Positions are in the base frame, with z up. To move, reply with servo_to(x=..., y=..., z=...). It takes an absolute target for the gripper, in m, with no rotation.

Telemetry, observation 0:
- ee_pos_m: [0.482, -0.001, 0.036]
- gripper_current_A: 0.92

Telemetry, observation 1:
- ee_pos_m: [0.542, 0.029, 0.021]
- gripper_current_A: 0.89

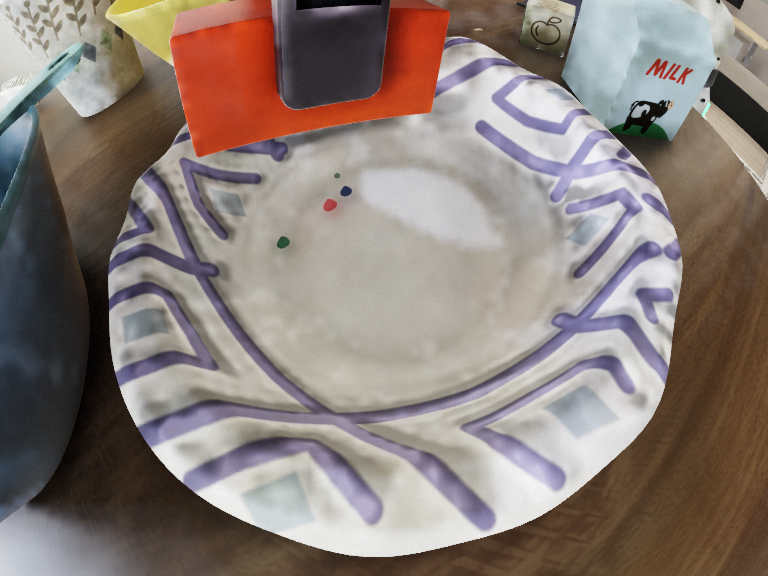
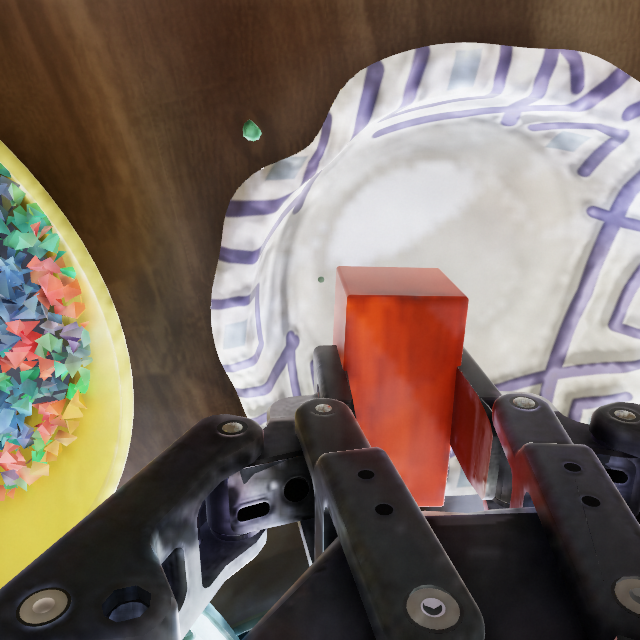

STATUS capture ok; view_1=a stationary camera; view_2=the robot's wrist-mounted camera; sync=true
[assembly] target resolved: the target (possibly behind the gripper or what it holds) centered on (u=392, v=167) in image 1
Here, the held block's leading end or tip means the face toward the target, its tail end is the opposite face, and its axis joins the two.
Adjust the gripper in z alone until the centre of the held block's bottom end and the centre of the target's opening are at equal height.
servo_to(x=0.542, y=0.029, z=0.013)

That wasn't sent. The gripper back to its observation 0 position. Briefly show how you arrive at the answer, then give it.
Now at [0.542, 0.029, 0.021]
Move by [-0.060, -0.030, 0.015]
x: 0.542 - 0.060 = 0.482
y: 0.029 - 0.030 = -0.001
z: 0.021 + 0.015 = 0.036
Final answer: servo_to(x=0.482, y=-0.001, z=0.036)
